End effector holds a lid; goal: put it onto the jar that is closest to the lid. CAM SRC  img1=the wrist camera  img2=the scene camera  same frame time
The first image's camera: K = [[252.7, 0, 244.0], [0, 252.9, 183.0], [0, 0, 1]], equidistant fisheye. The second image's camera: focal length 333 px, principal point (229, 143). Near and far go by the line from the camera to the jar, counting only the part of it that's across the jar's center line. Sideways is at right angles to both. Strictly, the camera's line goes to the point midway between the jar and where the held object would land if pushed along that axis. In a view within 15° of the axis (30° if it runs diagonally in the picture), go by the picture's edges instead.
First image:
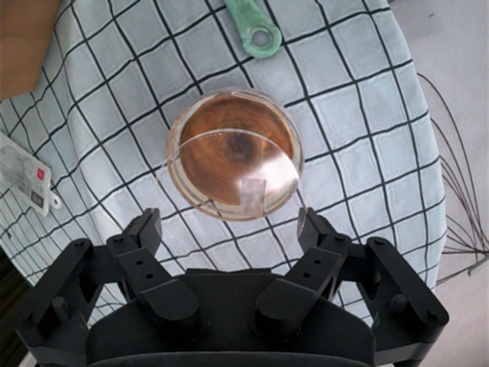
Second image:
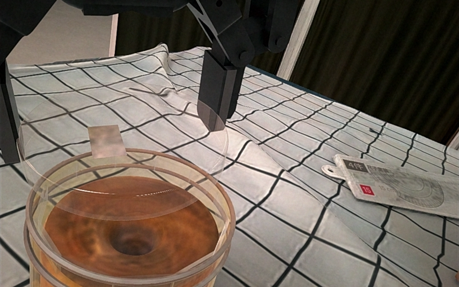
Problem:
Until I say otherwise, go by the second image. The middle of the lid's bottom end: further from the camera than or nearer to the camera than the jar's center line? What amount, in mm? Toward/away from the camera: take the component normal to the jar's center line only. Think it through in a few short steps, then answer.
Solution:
The second image: leading end at (131, 147), jar at (141, 198)
The first image: leading end at (229, 204), jar at (232, 161)
Let g be the gap along the axis, d the offset away from the second image's camera, and s the offset to the right in the second image
s ≈ -7.4 mm
In the second image it looks 21.9 mm out along the axis: 0.78 g + 0.63 d + 0.02 s = 21.9
In the first image it looks 23.0 mm out along the axis: 0.34 g + 0.94 d + 0.05 s = 23.0
Solving: g = 11.6 mm, d = 20.7 mm
Final answer: 20.7 mm further
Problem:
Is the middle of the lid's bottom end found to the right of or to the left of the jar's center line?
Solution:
Left
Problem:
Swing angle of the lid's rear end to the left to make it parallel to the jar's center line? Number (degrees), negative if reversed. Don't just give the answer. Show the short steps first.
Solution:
Leading end at (131, 147)
10 mm back along its center line: (131, 129)
If it were straight, that would be at (134, 128)
The difference has a component of 2.7 px to the left
At about 2.38 px/mm, that's 2.7 / 2.38 = 1.1 mm
Its rear end leans asin(1.1 / 10) = 6° that way, so its leading end points to the right
Final answer: -6
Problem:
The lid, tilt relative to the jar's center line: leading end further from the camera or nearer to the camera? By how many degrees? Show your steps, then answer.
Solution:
If it were straight, the lid would be seen about 59° from end-on
It's seen about 53° from end-on
Its rear end leans 59 - 53 = 6° nearer to the camera, so its leading end points further from the camera
Final answer: 6° further
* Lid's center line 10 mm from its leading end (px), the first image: (229, 211)
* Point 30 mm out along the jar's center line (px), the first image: (223, 181)
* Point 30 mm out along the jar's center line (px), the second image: (152, 137)
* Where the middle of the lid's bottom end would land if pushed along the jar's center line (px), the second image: (128, 169)
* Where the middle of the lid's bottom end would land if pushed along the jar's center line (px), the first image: (232, 195)
